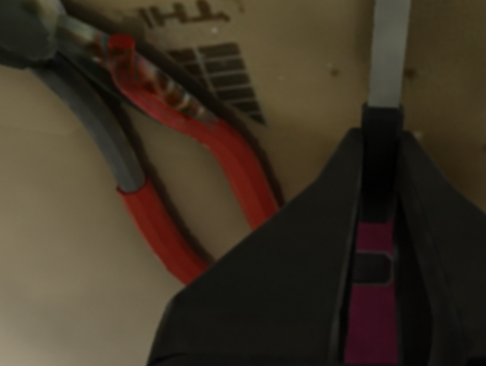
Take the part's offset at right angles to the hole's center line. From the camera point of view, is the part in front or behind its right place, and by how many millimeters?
Behind, 2.1 mm
